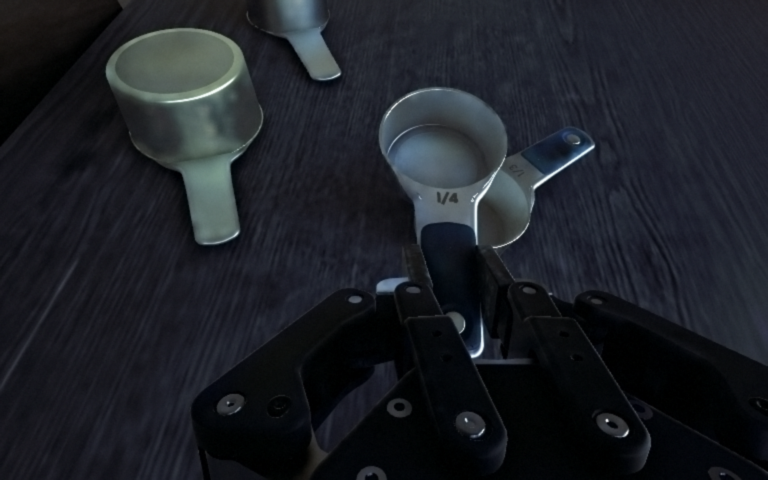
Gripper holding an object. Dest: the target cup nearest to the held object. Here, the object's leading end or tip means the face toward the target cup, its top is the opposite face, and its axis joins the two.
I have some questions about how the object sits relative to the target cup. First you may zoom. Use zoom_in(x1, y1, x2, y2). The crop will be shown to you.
zoom_in(290, 20, 610, 340)
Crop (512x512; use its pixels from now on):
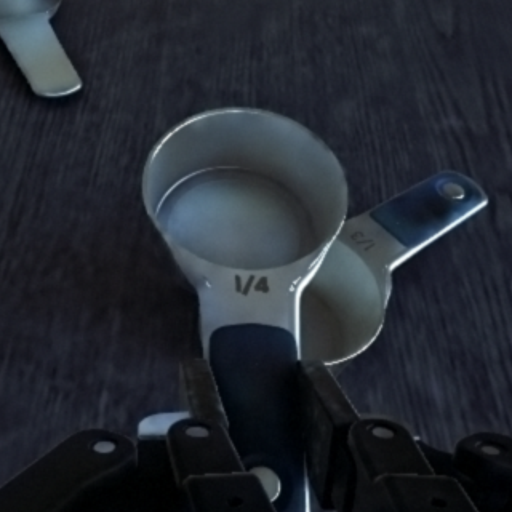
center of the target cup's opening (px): [292, 286]
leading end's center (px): [233, 233]
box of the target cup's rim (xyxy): [204, 221, 380, 360]
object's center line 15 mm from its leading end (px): [240, 205]
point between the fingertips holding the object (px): [249, 394]
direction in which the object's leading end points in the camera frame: [-0.02, 0.41, 0.91]
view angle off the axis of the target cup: 43 degrees
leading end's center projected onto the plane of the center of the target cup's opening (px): [223, 270]
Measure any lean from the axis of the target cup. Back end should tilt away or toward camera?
away
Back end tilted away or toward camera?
toward
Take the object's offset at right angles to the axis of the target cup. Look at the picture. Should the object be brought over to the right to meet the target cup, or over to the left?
right
